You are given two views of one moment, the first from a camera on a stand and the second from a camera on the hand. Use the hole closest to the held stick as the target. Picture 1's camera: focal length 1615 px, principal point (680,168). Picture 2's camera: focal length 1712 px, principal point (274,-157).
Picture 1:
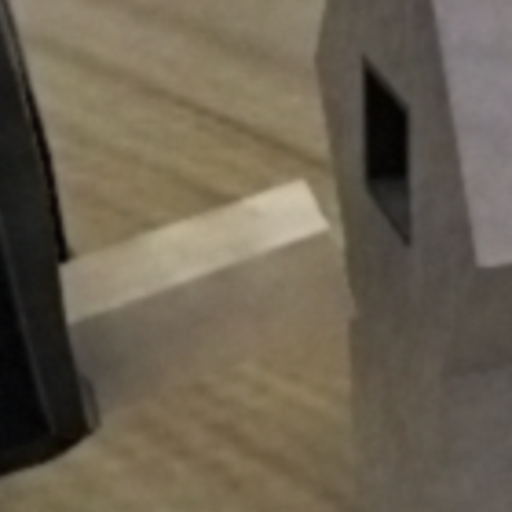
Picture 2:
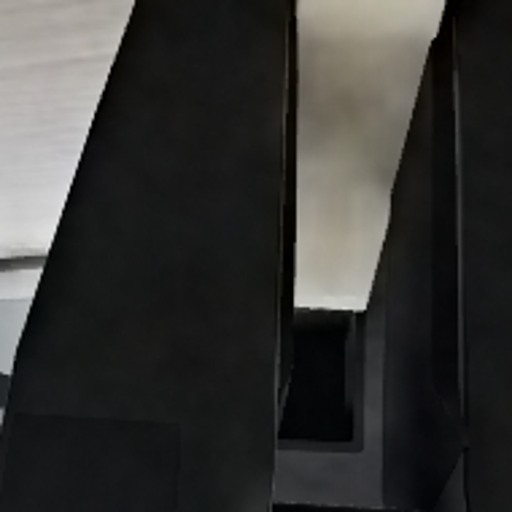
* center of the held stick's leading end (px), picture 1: (331,247)
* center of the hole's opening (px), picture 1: (386,150)
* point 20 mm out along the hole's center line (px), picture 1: (153,182)
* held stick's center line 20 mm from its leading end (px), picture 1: (110,328)
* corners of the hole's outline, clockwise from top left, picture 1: (365,65), (406,114), (407,237), (367,182)
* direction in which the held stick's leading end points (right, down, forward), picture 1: [0.90, -0.34, 0.29]
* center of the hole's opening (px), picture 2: (291,372)
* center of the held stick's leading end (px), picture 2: (311,257)
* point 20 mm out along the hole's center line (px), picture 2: (298,333)
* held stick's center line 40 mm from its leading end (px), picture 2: (358,10)
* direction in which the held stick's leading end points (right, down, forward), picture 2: [-0.07, 0.64, 0.77]
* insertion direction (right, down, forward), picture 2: [-0.02, 0.44, 0.90]
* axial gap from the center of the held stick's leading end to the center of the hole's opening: 0.0048 m
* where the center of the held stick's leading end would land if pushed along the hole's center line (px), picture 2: (309,268)
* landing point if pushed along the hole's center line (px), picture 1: (382,238)
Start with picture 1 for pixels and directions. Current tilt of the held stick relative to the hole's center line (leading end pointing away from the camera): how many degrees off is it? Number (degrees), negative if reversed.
-9
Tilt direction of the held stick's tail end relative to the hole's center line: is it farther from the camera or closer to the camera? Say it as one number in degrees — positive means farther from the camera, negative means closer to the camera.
9
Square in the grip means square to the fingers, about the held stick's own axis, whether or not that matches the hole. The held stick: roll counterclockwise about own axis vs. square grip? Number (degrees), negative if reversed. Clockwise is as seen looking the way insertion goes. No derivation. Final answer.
0
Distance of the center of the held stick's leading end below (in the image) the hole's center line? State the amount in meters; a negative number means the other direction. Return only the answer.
0.0078
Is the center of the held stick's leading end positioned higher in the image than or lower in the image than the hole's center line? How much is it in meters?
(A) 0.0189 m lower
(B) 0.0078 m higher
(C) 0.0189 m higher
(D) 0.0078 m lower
D
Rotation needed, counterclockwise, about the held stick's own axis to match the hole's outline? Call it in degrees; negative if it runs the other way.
1
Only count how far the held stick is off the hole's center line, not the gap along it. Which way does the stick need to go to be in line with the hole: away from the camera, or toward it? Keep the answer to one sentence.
It needs to go toward the camera.
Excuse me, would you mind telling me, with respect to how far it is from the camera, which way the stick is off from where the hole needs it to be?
Too far from the camera
